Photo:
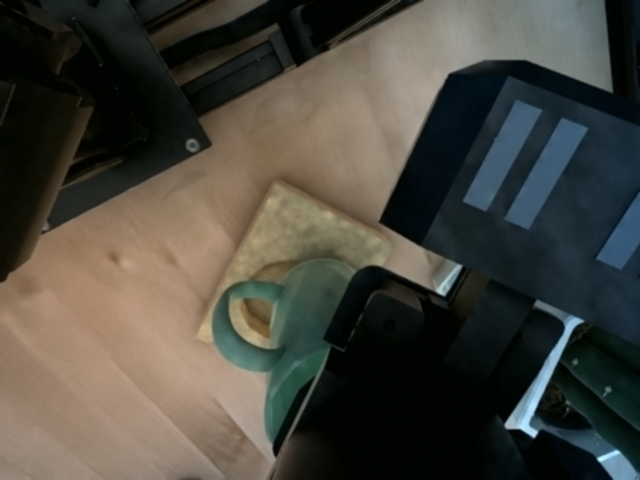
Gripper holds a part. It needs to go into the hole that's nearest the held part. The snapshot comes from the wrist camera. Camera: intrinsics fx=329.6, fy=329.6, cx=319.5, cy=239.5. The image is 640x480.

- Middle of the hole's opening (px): (287, 302)
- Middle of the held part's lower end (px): (319, 299)
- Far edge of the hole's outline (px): (295, 339)
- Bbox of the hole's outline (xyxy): [239, 259, 333, 340]
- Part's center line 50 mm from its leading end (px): (332, 342)
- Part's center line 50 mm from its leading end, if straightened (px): (331, 341)
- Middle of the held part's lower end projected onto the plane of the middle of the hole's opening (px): (317, 292)
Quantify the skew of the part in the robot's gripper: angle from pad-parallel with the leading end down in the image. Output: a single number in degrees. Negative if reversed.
-3
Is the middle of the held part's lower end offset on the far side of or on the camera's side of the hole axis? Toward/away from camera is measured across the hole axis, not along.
Camera's side
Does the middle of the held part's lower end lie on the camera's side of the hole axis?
Yes
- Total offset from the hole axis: 25 mm
